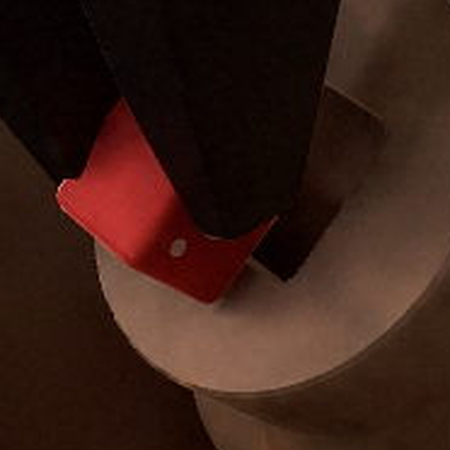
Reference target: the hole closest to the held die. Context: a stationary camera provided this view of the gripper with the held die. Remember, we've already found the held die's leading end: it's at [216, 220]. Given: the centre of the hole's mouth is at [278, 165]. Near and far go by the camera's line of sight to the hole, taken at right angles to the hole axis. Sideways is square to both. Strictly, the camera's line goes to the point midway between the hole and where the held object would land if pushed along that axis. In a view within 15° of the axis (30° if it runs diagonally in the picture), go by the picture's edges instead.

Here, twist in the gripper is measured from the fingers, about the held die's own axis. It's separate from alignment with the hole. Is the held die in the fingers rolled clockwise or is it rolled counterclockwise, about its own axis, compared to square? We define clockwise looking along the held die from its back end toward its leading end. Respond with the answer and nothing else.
Clockwise
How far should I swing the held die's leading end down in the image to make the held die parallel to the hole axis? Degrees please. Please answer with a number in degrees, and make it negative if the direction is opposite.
0
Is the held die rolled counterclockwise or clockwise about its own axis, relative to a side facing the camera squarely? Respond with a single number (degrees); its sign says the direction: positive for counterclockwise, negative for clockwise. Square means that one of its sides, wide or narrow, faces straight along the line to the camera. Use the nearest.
-7
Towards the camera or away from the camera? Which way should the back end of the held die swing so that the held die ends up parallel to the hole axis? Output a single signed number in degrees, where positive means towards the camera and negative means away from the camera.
0
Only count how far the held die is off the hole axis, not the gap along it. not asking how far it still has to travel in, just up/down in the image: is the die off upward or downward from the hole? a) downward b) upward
a
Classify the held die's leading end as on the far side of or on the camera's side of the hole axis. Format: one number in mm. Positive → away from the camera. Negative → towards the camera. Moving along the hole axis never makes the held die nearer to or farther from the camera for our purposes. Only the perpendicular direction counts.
2.7
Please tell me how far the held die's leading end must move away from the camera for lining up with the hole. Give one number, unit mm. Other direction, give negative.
-2.7
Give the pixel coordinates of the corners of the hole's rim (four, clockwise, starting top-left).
[273, 46], [396, 125], [284, 291], [168, 203]
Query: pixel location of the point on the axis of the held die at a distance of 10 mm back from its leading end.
[154, 185]
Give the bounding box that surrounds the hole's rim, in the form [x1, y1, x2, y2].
[168, 46, 396, 291]
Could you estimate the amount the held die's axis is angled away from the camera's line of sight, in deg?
42
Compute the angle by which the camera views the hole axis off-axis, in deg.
41
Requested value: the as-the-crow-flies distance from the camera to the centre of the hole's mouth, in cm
18.7 cm
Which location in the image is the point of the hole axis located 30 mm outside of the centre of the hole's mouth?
[83, 40]
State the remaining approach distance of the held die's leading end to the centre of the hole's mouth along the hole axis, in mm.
0.7 mm
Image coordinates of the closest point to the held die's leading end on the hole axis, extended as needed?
[274, 163]
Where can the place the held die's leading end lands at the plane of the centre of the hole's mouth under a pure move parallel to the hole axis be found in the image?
[220, 222]
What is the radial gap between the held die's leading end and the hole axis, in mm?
8.3
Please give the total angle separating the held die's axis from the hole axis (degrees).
0
